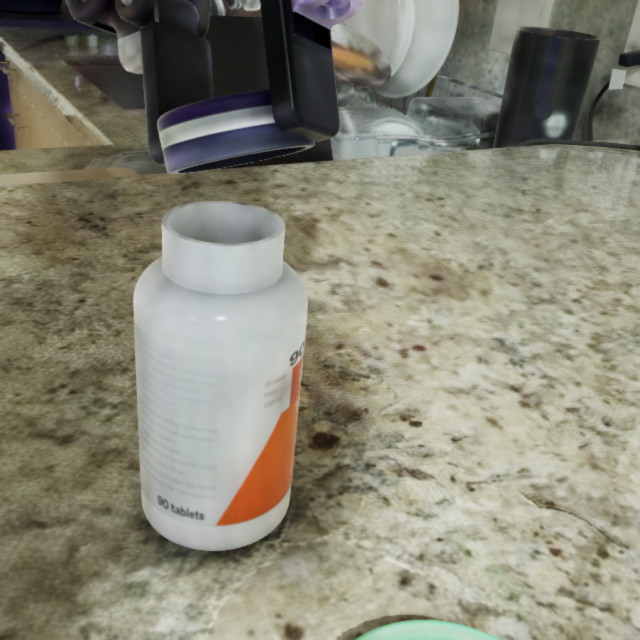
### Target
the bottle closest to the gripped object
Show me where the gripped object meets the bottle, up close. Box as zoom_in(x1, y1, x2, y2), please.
zoom_in(60, 40, 380, 360)
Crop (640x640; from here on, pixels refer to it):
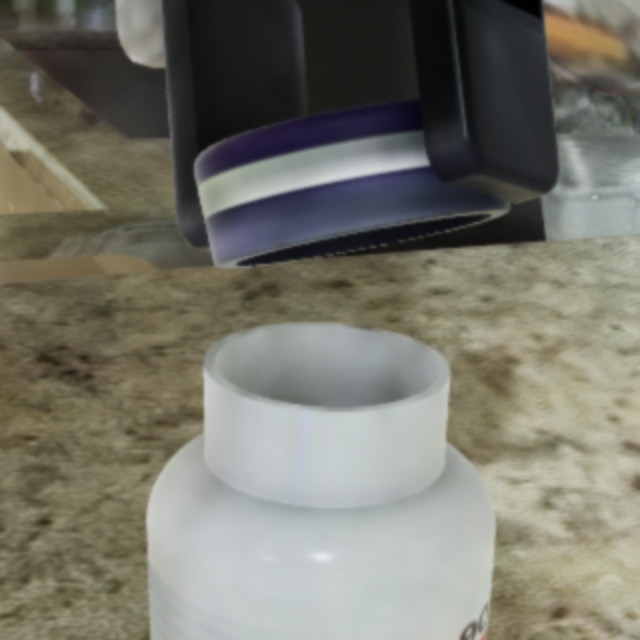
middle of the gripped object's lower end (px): (364, 240)
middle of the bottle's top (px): (328, 363)
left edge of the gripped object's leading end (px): (215, 268)
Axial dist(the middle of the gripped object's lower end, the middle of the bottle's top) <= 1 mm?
no
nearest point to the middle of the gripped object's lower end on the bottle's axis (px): (331, 238)
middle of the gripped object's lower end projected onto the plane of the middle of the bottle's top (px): (359, 364)
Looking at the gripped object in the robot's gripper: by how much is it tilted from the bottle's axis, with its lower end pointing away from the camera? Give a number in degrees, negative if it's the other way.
-20.2
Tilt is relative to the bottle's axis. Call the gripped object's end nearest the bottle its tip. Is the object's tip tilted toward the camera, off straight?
Yes.
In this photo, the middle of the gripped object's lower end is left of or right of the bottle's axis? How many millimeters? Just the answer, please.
4.3 mm right
